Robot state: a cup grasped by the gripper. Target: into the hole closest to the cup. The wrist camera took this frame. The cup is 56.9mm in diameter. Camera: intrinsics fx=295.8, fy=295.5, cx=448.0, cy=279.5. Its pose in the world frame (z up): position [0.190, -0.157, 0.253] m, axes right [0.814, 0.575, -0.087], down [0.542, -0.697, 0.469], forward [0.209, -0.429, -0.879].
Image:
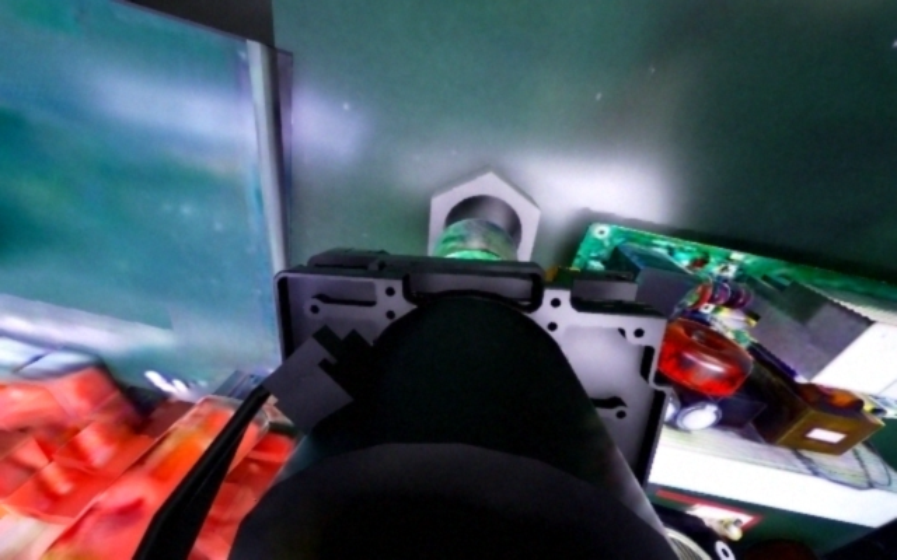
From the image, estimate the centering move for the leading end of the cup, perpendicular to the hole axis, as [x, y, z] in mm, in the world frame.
[-0.9, 9.2, 0.0]
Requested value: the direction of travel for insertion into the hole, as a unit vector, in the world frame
[0.00, 0.00, -1.00]
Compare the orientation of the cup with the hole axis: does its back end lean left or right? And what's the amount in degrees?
left, 1 degree
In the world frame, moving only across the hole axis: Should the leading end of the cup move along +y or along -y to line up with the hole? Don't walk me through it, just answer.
+y
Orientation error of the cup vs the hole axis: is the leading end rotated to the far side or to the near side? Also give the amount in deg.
near side, 1 degree
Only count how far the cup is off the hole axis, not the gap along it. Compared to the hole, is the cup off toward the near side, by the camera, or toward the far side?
Toward the far side, 7.8 mm.
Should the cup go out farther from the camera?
No
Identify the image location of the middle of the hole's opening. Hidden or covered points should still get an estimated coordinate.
[481, 235]
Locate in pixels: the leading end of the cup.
[474, 258]
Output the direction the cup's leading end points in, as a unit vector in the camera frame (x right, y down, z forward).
[0.11, -0.48, 0.87]
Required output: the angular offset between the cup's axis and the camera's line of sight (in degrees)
25 degrees
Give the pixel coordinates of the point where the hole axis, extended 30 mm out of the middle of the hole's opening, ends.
[481, 250]
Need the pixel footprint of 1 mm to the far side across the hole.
1.3
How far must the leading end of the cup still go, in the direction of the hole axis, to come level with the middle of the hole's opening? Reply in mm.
Can't tell exactly at this size: roughly 18 to 41 mm. A closer look would settle it.
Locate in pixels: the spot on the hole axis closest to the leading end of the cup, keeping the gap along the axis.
[481, 247]
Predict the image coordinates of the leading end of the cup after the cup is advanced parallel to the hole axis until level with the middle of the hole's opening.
[474, 245]
